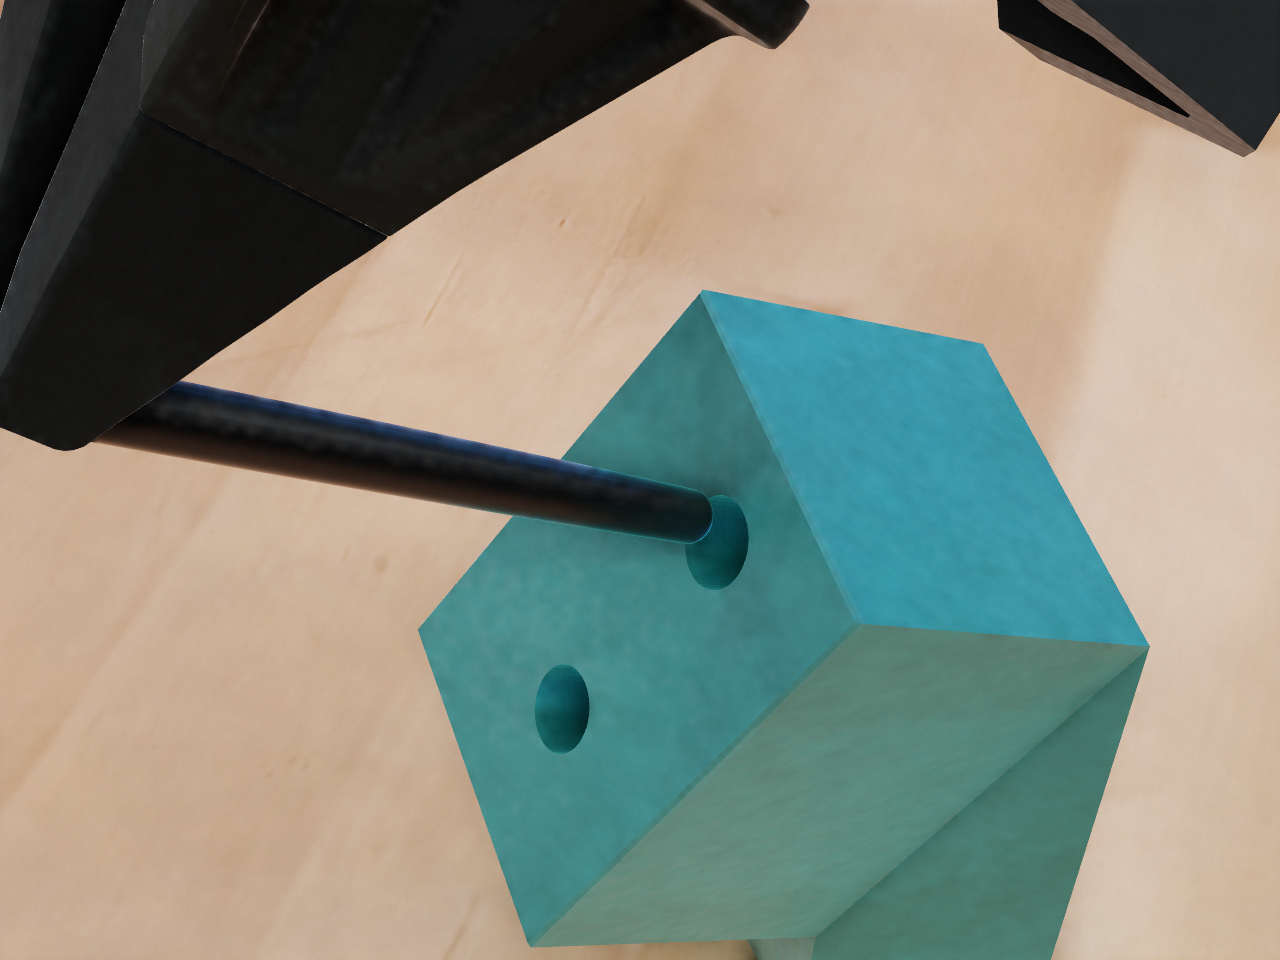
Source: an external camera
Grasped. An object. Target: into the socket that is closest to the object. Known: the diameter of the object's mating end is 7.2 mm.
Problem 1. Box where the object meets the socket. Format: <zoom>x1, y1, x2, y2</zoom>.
<zoom>420, 370, 790, 740</zoom>
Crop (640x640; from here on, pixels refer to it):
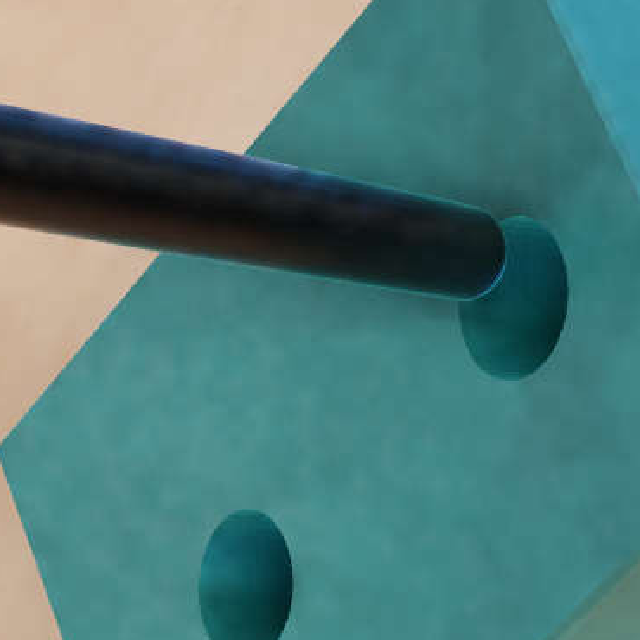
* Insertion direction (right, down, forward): [0.77, 0.09, 0.63]
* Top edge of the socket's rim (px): (521, 216)
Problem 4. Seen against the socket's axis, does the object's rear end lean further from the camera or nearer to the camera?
Nearer
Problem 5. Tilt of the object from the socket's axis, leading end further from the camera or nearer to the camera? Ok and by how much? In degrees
Further, 2°
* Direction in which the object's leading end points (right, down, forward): [0.74, 0.15, 0.65]
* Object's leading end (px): (485, 256)
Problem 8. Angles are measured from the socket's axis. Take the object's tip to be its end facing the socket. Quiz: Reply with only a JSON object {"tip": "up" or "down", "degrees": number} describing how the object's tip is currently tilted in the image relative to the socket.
{"tip": "down", "degrees": 3}
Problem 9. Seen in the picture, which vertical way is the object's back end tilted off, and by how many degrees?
Up, 3°
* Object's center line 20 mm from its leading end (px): (263, 215)
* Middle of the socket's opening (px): (512, 298)
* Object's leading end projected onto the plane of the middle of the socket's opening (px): (507, 259)
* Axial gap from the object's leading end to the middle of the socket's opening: 2.0 mm
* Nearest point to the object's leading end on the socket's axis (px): (491, 296)
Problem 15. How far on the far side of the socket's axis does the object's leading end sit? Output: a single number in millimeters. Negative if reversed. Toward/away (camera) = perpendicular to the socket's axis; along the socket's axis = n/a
1.0
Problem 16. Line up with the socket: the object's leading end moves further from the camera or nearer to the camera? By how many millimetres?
Nearer, 1.0 mm
